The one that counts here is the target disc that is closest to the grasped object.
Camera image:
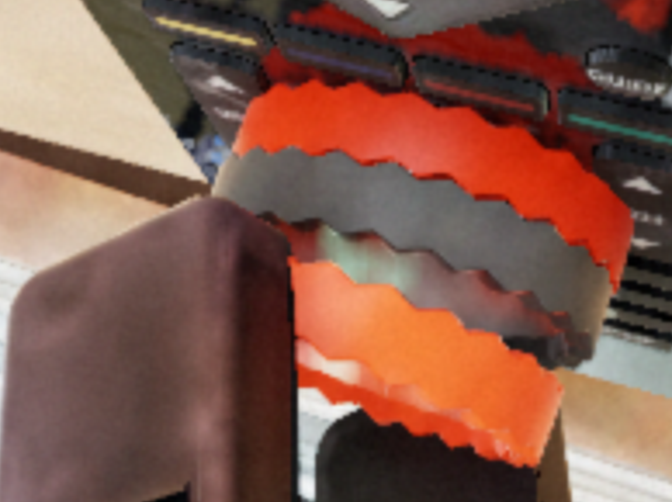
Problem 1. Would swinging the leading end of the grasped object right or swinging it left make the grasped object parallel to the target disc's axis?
Left
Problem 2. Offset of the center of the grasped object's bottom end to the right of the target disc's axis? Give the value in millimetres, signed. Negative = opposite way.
-2.0
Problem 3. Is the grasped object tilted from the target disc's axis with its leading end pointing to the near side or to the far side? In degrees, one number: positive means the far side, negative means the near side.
-4
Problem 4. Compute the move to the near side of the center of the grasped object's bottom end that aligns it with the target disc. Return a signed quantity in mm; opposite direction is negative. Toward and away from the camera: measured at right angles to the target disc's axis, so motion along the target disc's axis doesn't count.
-5.0
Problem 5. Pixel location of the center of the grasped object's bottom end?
(362, 308)
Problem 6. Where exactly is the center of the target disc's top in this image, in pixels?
(391, 301)
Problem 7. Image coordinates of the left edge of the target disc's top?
(194, 238)
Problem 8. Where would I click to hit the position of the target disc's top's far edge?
(378, 339)
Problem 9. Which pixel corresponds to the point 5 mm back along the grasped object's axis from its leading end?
(338, 369)
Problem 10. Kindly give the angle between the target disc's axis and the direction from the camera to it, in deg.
77 degrees
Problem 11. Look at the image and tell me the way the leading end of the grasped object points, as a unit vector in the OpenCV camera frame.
[0.37, -0.91, 0.21]
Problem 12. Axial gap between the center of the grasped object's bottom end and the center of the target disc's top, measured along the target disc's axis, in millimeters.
2.3 mm
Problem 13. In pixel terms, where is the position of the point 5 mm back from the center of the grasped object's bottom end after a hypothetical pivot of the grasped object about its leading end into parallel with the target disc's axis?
(342, 370)
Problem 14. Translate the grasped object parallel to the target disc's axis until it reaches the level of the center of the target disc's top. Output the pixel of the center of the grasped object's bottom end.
(371, 280)
